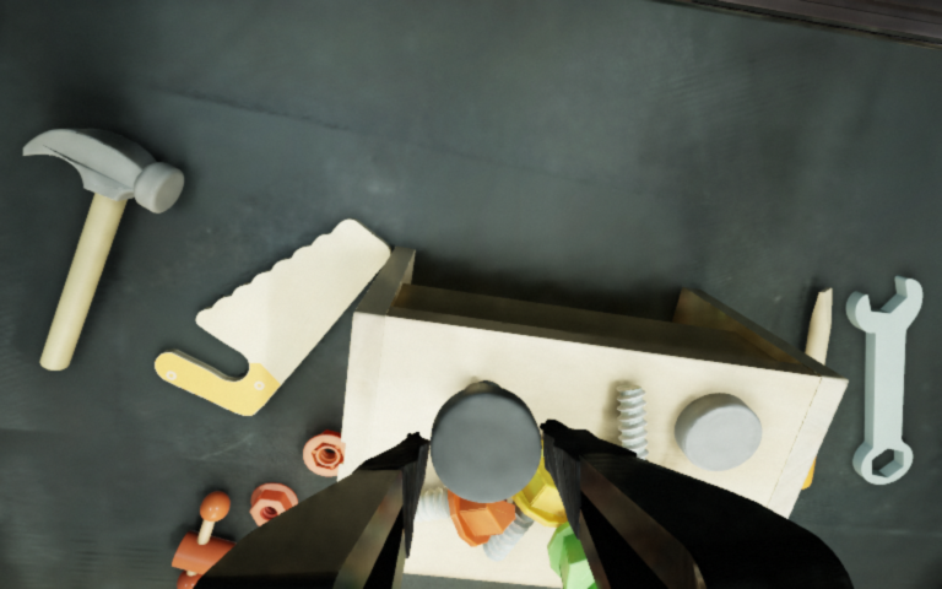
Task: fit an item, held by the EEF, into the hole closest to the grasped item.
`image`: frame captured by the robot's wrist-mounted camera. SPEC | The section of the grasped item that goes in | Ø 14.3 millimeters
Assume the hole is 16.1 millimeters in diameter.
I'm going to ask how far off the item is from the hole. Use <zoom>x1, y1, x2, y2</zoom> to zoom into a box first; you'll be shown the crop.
<zoom>330, 350, 550, 570</zoom>
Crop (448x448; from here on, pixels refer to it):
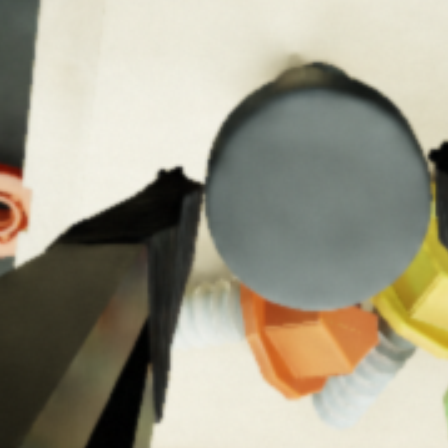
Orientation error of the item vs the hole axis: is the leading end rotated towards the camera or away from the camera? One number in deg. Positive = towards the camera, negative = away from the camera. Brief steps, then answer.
If it were straight, the item would be seen about 30° from end-on
It's seen about 15° from end-on
Its back end leans 30 - 15 = 15° towards the camera, so its leading end points away from the camera
So: -15
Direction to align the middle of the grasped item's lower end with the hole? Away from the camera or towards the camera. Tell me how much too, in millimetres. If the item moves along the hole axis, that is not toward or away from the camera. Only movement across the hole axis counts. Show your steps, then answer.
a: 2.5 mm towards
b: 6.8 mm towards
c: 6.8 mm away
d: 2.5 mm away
Leading end at [302, 100], hole at [316, 98]
Gap along the axis ≈ 4.5 mm
Pushed straight in, it lands at [301, 89]
Its miss has a component of 11.0 px towards the camera
Scale that way ≈ 4.41 px/mm
Offset = 11.0 / 4.41 = 2.5 mm
So: d
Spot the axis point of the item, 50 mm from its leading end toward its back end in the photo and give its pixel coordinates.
[317, 190]
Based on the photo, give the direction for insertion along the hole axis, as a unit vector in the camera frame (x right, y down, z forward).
[-0.04, -0.31, 0.95]
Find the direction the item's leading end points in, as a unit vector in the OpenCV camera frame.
[-0.03, -0.04, 1.00]
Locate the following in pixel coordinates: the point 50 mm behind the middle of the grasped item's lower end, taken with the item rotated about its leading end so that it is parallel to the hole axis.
[320, 274]
